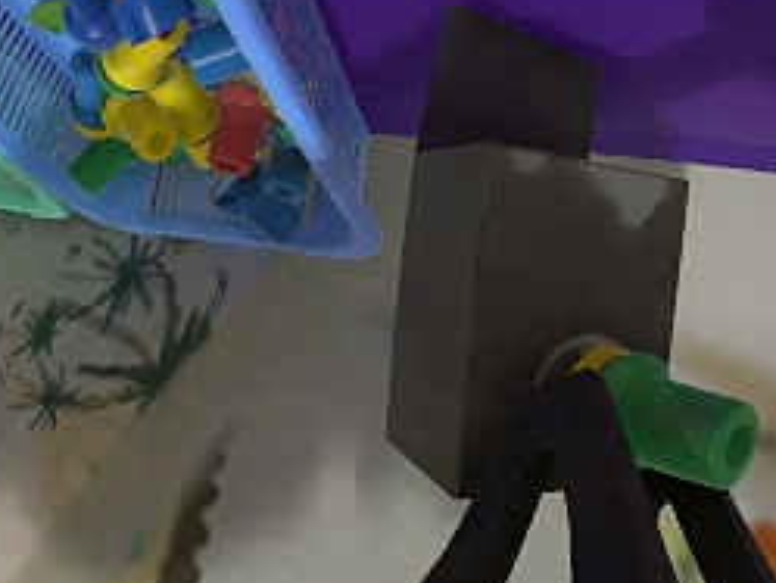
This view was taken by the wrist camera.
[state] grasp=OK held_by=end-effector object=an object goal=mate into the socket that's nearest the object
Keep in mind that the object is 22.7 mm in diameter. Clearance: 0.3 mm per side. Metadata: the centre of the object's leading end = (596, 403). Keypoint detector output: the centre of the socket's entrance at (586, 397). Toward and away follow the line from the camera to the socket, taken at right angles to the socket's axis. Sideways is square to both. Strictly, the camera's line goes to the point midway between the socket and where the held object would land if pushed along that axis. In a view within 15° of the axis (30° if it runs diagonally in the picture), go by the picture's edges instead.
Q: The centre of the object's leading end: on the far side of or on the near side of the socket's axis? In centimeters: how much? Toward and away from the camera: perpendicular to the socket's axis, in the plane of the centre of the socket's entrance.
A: near side, 0.60 cm

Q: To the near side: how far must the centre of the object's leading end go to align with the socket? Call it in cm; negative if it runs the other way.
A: -0.60

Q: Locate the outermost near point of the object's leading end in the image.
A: (560, 387)

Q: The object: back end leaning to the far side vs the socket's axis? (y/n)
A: yes

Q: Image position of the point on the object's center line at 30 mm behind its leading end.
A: (731, 445)

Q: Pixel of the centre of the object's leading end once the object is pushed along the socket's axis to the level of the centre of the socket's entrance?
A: (563, 389)
